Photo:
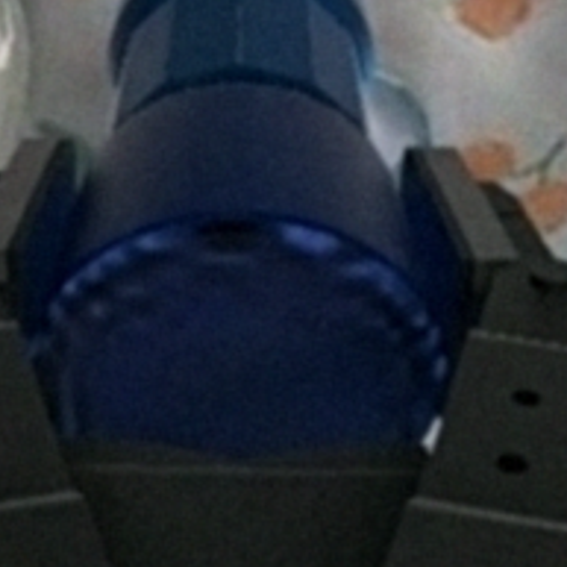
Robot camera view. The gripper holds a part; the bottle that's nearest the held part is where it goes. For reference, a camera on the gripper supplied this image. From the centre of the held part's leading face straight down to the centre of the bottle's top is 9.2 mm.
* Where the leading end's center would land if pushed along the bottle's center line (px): (238, 189)
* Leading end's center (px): (237, 227)
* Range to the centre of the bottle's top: 16.7 cm
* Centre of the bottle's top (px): (238, 187)

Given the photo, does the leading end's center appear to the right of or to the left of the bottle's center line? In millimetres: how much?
0 mm

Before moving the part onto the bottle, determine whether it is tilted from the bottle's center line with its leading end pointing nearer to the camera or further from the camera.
Further

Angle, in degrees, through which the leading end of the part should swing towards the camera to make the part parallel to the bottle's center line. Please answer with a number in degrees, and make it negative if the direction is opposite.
3
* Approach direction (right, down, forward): [0.01, -0.54, 0.84]

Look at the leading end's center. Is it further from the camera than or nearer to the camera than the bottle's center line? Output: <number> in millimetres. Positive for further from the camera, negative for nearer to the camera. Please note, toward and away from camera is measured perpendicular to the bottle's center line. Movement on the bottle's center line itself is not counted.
0
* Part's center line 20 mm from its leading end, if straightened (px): (235, 323)
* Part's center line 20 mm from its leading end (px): (237, 316)
